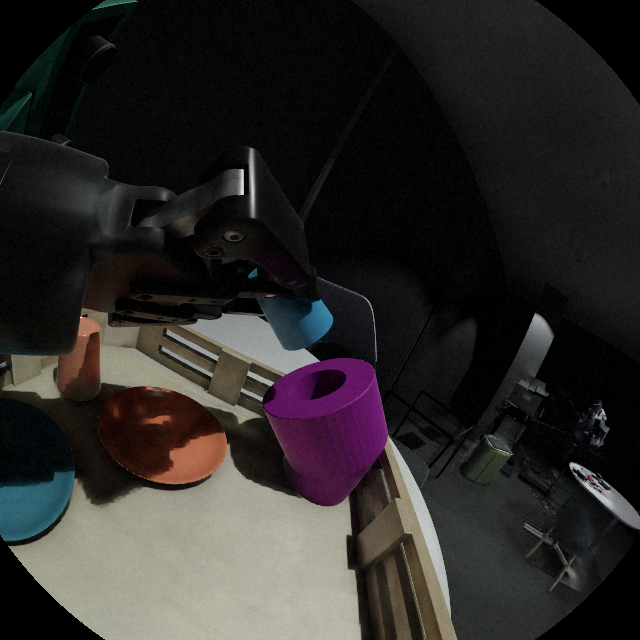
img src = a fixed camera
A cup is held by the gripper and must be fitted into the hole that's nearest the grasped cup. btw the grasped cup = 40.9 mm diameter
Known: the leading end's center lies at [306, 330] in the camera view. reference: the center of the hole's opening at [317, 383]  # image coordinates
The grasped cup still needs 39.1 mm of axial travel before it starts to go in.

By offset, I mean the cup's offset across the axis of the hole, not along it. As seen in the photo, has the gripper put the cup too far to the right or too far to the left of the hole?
It has put it too far to the right.
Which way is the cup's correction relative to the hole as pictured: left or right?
Left
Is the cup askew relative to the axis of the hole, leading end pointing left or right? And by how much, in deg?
14 degrees right
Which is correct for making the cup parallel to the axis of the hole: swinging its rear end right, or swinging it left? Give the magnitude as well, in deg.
14 degrees right
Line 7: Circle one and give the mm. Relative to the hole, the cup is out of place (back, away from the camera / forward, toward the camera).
Back, away from the camera, 4 mm
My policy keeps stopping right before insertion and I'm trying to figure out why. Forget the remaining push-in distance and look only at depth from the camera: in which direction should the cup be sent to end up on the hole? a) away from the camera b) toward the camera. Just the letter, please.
b
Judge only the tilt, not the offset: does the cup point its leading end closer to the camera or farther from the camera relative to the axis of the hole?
Farther
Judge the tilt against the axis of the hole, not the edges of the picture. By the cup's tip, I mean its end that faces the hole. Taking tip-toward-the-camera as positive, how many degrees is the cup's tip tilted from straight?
-13 degrees
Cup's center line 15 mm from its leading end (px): [296, 314]
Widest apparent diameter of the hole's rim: 59 px
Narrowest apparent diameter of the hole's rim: 26 px
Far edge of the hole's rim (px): [313, 372]
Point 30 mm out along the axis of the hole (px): [304, 346]
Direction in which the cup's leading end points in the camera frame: [0.45, 0.77, 0.44]
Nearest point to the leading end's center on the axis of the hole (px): [301, 334]
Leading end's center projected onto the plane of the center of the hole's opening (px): [322, 379]
